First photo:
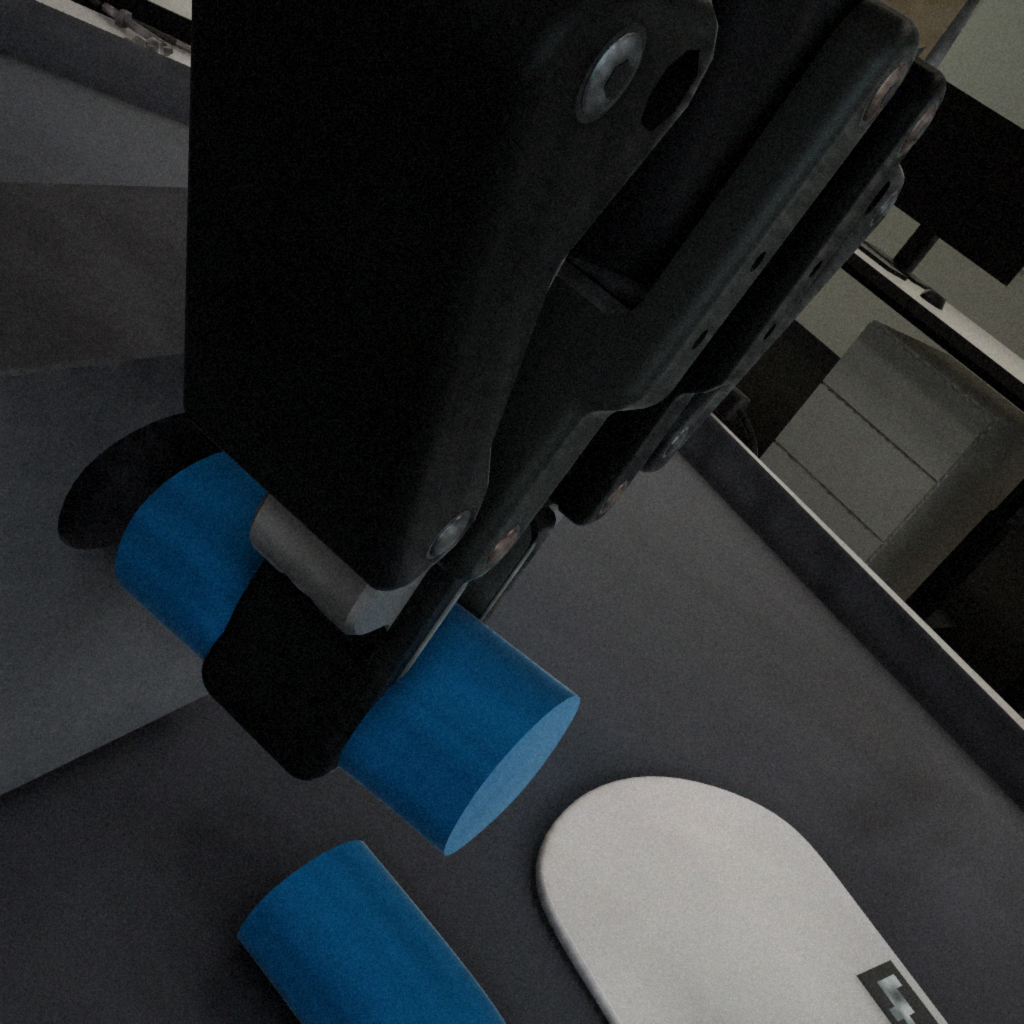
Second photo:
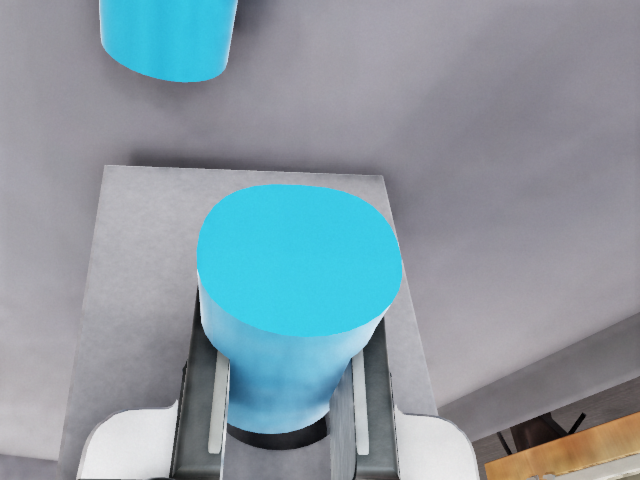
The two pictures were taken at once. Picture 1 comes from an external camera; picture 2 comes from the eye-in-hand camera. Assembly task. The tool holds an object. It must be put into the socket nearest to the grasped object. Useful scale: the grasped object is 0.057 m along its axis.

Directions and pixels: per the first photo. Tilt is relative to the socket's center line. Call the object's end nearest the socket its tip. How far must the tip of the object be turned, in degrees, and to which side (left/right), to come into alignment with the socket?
4.7 degrees, right

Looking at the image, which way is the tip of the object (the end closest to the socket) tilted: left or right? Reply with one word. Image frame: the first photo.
left

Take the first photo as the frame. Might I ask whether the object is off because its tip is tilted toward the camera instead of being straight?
No

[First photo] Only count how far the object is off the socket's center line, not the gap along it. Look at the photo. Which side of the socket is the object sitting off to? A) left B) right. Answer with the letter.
B

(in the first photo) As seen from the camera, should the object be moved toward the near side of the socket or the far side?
near
